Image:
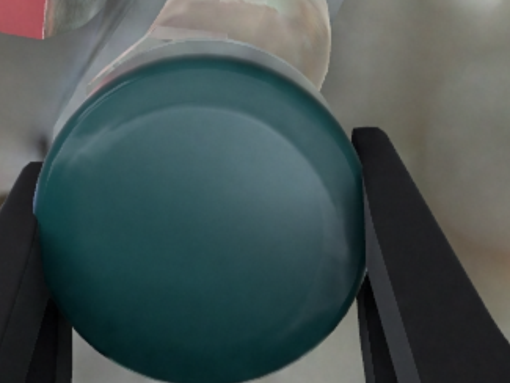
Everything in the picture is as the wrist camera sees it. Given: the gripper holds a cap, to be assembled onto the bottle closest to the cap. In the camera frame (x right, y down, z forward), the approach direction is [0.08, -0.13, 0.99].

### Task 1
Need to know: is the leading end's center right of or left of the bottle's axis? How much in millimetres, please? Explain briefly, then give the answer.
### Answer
Leading end at [205, 180], bottle at [176, 135]
Gap along the axis ≈ 24.1 mm
Pushed straight on, it lands at [211, 140]
Its miss has a component of 35.2 px right
Scale that way ≈ 6.81 px/mm
Offset = 35.2 / 6.81 = 5.2 mm
=> Right, 5.2 mm
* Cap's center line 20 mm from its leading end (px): [201, 224]
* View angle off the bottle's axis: 12°
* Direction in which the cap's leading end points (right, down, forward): [0.06, -0.13, 0.99]
